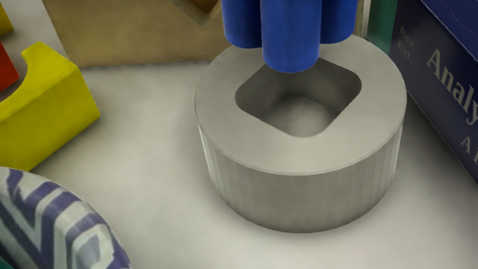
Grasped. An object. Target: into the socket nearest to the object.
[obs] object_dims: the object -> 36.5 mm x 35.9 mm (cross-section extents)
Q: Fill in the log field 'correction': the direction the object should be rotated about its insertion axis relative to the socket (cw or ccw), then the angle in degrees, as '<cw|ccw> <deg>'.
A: ccw 5
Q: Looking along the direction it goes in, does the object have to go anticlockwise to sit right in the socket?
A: Yes
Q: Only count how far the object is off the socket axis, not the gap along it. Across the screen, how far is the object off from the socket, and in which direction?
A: 2 mm to the left
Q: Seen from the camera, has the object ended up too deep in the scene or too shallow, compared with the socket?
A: Too deep
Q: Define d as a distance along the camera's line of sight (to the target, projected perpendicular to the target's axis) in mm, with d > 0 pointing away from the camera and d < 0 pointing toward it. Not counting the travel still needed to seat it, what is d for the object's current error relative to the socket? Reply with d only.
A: 10
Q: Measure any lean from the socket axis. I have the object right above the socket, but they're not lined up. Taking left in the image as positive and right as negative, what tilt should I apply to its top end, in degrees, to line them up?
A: 2°
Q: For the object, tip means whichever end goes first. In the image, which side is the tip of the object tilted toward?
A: Left
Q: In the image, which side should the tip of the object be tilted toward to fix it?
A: Right
